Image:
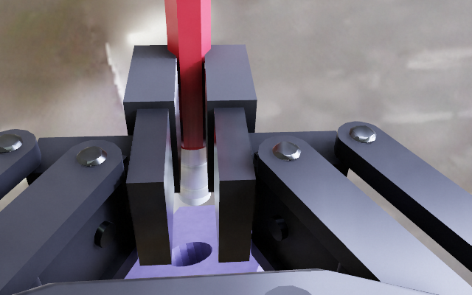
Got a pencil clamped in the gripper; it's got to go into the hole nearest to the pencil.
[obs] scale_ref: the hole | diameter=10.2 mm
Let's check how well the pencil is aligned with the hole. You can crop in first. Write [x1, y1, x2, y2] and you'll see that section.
[90, 15, 370, 295]
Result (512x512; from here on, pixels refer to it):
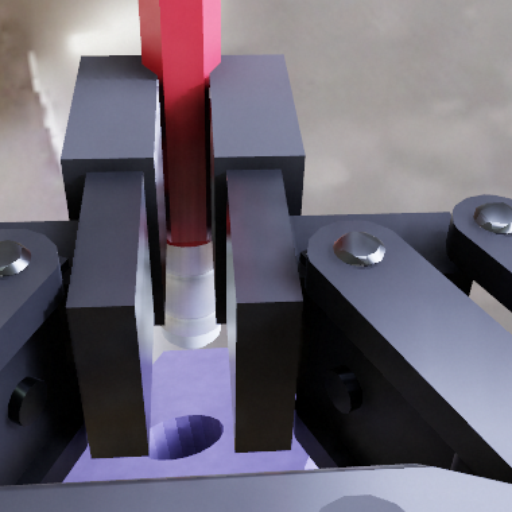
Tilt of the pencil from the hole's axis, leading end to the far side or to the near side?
Far side
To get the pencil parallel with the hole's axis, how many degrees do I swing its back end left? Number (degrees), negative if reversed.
6
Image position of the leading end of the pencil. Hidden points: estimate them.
(191, 333)
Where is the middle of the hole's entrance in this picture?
(180, 436)
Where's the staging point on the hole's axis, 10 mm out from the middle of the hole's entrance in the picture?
(163, 358)
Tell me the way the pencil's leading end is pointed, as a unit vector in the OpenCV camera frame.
[-0.03, 0.79, 0.61]
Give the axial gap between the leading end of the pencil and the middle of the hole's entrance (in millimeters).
12.4 mm
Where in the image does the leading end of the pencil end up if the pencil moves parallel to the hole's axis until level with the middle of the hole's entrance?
(210, 429)
